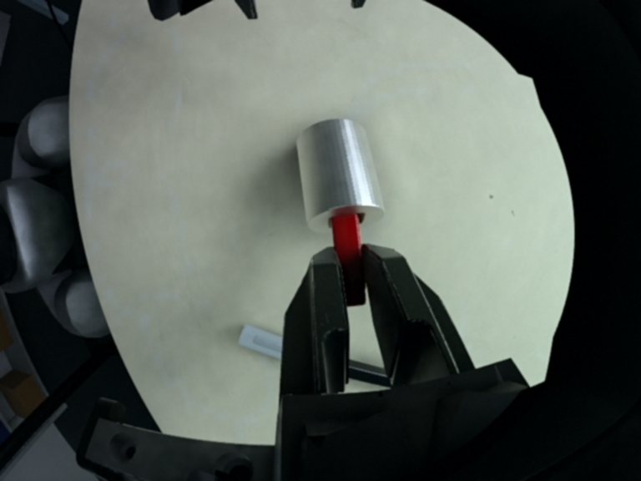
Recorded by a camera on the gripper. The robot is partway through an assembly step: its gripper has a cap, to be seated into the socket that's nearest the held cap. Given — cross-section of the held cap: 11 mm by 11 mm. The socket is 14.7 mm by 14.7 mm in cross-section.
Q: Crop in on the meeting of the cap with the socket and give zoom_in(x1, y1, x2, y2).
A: zoom_in(270, 180, 410, 320)
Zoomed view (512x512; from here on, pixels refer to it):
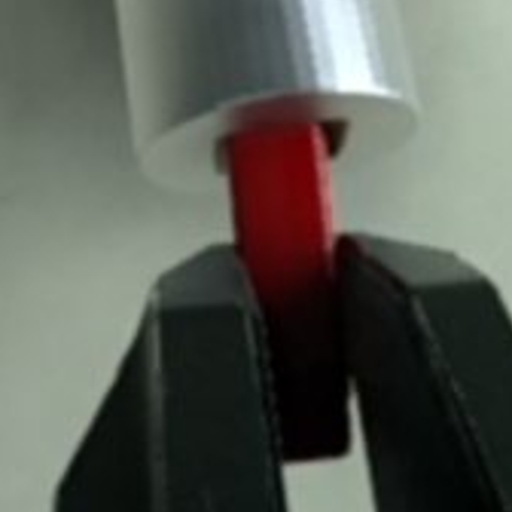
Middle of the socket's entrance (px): (280, 148)
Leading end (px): (276, 143)
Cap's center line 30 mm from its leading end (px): (302, 414)
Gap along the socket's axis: 1.0 mm
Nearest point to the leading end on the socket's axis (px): (282, 156)
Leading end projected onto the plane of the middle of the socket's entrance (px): (274, 134)
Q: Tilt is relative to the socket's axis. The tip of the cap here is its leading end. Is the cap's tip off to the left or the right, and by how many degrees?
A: The right, 4°
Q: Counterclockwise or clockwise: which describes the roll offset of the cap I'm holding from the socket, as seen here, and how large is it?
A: Counterclockwise, 8°.
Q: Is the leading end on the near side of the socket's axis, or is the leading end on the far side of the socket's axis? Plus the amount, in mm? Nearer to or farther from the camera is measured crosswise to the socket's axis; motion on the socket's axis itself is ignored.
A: Near side, 5.0 mm
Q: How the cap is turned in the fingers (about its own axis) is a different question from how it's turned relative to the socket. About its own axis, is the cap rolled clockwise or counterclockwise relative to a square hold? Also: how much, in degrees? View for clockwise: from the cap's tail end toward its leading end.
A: Counterclockwise, 10 deg
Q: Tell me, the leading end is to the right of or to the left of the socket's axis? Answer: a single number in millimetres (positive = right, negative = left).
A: -0.4
